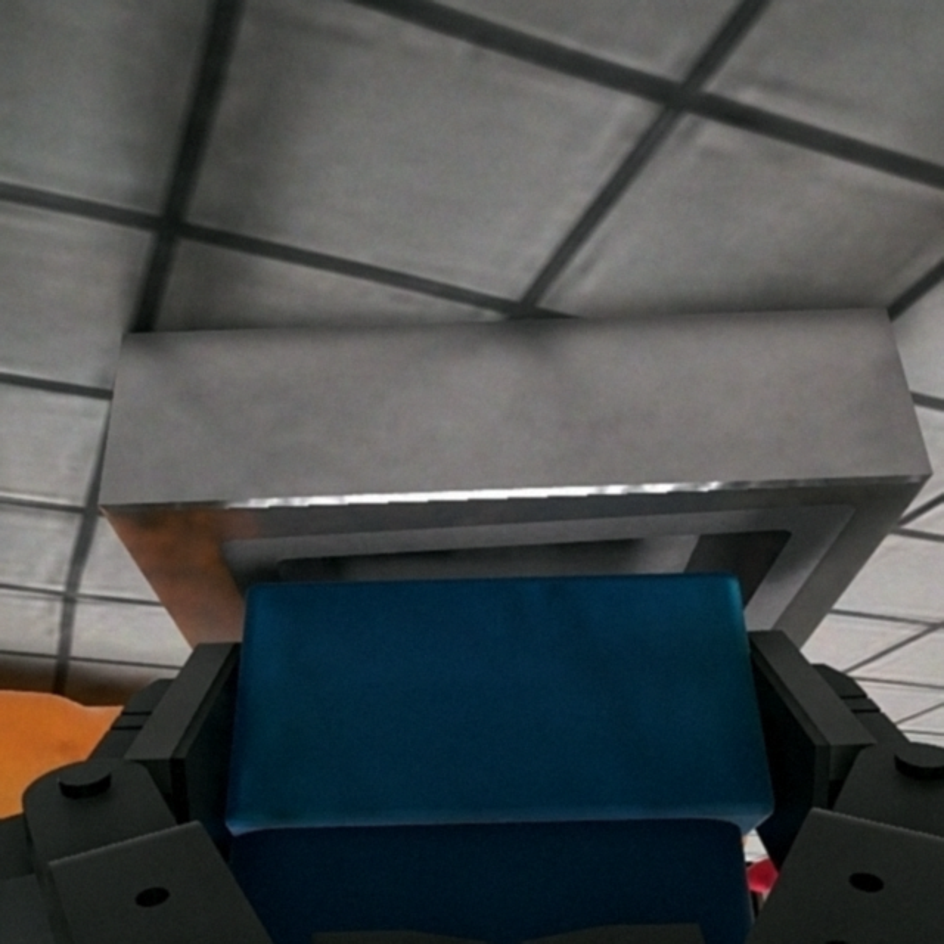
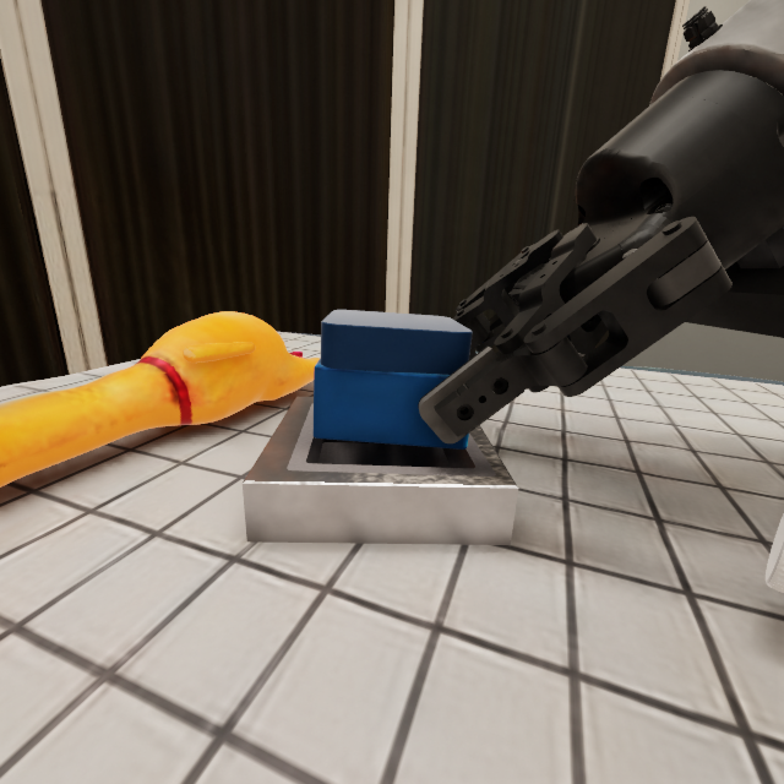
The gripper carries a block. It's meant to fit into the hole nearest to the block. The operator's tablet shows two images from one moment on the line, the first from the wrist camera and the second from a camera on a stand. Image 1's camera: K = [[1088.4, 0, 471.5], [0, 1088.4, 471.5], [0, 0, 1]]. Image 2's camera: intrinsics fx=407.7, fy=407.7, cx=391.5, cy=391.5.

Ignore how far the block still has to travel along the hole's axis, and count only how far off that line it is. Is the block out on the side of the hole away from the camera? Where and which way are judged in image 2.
Yes
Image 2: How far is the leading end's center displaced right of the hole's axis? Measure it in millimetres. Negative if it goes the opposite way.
0.4
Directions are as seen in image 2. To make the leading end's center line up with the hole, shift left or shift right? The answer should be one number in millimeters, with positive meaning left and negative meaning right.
0.4
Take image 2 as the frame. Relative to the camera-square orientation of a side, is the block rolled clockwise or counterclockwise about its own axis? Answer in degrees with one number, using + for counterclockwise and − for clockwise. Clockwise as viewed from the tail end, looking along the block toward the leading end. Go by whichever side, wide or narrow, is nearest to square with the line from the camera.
1
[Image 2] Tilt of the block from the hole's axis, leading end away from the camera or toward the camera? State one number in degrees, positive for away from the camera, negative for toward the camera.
-1
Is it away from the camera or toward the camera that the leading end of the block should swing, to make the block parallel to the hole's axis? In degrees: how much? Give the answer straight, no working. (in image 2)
away, 1 deg
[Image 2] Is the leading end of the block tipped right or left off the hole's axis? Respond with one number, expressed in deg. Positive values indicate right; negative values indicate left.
-2
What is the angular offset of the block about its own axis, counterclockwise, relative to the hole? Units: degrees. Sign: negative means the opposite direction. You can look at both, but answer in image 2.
-2
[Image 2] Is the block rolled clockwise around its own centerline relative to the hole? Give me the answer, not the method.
yes
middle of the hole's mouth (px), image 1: (523, 636)
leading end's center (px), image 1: (482, 664)
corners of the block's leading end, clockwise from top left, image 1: (241, 570), (738, 568), (650, 730), (296, 733)
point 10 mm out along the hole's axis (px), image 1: (527, 696)
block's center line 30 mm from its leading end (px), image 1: (487, 861)
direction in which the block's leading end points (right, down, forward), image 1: [-0.02, -0.86, 0.52]
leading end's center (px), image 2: (388, 418)
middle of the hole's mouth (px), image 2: (387, 432)
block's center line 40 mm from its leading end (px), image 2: (394, 339)
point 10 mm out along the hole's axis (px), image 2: (387, 413)
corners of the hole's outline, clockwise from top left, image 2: (323, 406), (448, 409), (475, 468), (300, 464)
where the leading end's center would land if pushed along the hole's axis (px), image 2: (388, 427)
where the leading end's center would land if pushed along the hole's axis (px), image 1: (481, 636)
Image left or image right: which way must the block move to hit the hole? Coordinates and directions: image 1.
Image right
